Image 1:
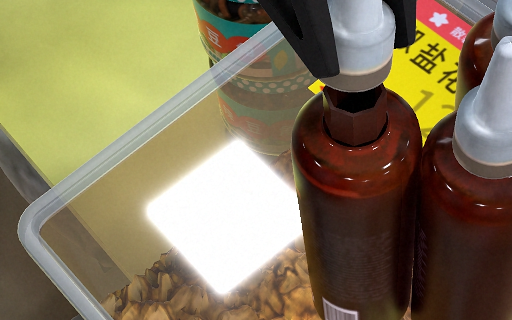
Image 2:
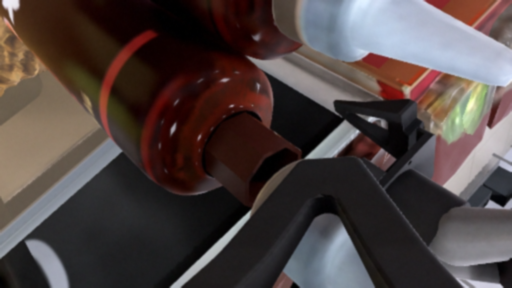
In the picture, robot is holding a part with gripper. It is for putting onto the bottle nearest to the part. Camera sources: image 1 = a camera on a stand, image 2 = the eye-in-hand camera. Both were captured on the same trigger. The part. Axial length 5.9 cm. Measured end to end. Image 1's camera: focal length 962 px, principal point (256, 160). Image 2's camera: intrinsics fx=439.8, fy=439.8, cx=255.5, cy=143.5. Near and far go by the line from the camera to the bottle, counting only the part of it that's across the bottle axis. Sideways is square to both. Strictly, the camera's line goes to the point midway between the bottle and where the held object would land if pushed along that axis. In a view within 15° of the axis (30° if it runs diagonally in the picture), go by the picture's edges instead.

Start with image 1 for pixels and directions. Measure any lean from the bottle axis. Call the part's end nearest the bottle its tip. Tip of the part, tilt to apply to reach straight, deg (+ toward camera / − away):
-7°
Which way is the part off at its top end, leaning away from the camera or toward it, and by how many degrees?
Away from the camera, 7°
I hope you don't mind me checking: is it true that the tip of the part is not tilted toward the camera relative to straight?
No
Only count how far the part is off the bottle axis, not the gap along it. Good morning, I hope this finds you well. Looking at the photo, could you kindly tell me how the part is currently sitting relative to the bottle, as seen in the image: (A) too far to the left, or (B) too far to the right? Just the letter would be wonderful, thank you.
A
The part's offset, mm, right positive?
-1 mm
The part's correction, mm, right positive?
1 mm
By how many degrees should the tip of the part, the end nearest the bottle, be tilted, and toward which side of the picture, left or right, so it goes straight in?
5° to the right
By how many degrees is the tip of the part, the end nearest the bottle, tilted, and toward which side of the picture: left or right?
5° to the left
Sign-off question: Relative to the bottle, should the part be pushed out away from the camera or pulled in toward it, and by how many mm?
In toward the camera, 3 mm
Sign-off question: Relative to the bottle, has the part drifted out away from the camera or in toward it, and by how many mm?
Out away from the camera, 3 mm
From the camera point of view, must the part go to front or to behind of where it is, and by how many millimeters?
To front, 3 mm
